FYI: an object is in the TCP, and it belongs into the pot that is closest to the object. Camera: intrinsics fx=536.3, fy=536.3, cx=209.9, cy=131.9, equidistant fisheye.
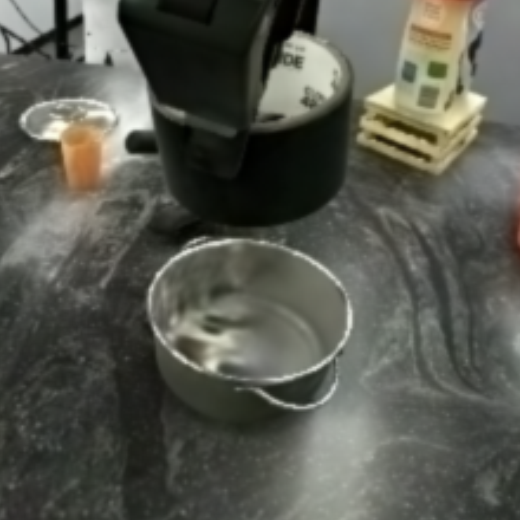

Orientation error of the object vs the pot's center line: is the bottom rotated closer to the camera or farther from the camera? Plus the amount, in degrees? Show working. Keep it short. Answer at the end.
If it were straight, the object would be seen about 62° from end-on
It's seen about 50° from end-on
Its top leans 62 - 50 = 12° closer to the camera, so its bottom points farther from the camera
So: Farther, 12 degrees
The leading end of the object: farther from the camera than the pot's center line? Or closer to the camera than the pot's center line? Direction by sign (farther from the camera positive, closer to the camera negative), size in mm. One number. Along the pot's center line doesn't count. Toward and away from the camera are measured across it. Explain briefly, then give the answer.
Bottom at (255, 159), pot at (251, 301)
Gap along the axis ≈ 101.0 mm
Pushed straight in, it lands at (236, 313)
Its miss has a component of 13.9 px closer to the camera
Scale that way ≈ 1.17 px/mm
Offset = 13.9 / 1.17 = 11.9 mm
So: -11.9
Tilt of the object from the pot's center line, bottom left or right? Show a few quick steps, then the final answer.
Bottom at (255, 159)
20 mm back along its center line: (253, 125)
If it were straight, that would be at (259, 121)
The difference has a component of 5.6 px left
At about 2.21 px/mm, that's 5.6 / 2.21 = 2.5 mm
Its top leans asin(2.5 / 20) = 7° that way, so its bottom points right
So: Right
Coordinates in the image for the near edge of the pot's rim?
(241, 377)
